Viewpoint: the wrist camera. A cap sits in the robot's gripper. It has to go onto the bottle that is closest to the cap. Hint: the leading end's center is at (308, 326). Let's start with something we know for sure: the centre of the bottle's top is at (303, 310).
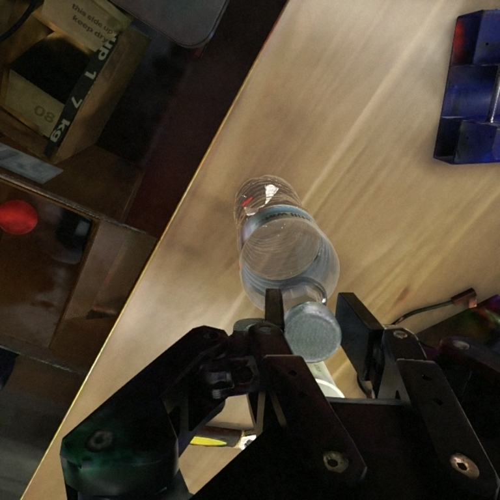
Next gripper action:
Tilt the cap's back end 4.4 deg further from the camera, pivoting on its leading end. Shift the cap 6.5 mm further from the camera. Then guide it straight on.
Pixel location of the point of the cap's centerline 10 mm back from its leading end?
(312, 339)
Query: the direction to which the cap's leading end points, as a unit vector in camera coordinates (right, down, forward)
[-0.02, -0.36, 0.93]
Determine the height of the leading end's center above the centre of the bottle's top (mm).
21.9 mm
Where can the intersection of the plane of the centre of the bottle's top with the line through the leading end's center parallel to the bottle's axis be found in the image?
(300, 300)
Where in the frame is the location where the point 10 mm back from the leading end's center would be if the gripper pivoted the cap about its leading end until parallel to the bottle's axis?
(313, 340)
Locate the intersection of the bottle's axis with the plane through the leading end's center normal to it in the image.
(312, 337)
